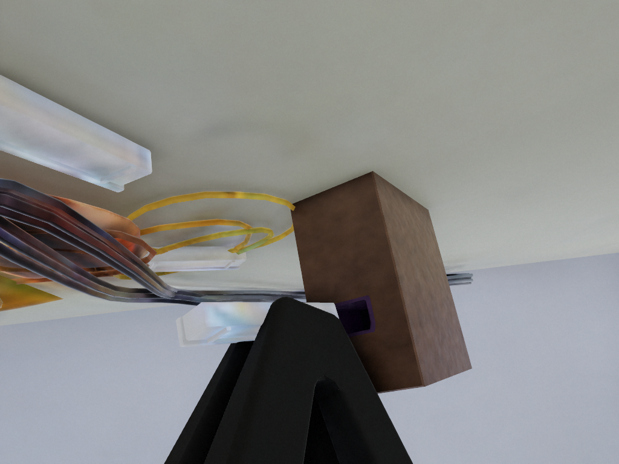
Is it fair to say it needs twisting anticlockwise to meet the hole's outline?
No
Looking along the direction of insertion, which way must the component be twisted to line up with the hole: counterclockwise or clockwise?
clockwise
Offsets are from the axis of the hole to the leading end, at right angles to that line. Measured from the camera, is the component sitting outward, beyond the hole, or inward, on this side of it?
Outward
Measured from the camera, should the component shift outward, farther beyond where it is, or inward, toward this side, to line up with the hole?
Inward
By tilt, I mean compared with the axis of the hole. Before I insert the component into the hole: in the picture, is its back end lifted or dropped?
Dropped
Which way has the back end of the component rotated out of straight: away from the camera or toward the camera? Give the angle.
Away from the camera, 13.3°
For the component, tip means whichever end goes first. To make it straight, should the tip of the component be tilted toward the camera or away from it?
The tip should be tilted 13.3° away from the camera.
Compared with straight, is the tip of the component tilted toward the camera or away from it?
The tip is tilted 13.3° toward the camera.
